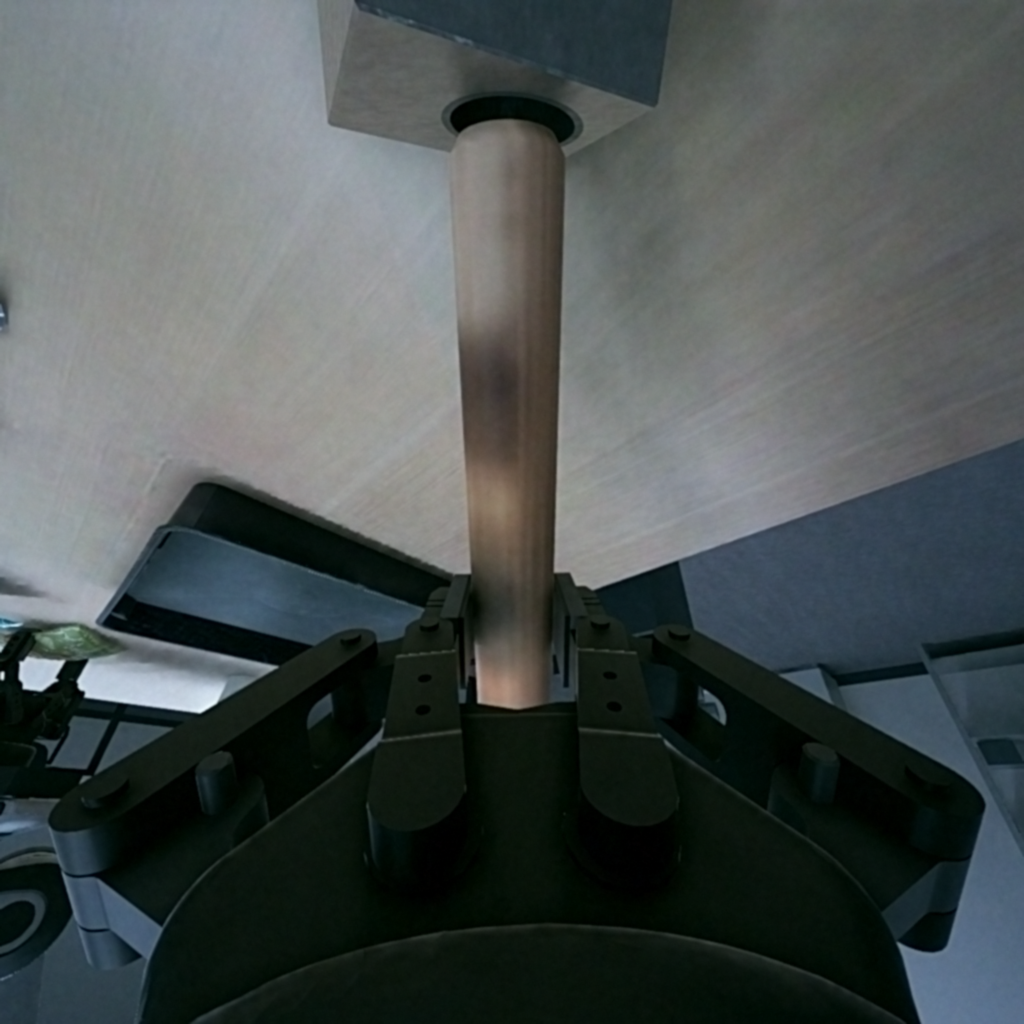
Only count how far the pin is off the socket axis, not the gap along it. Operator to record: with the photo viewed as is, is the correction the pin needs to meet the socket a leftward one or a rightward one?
Rightward

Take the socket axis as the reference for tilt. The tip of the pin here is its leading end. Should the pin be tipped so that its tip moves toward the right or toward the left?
Its tip should move toward the right.

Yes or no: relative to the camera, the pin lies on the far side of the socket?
No
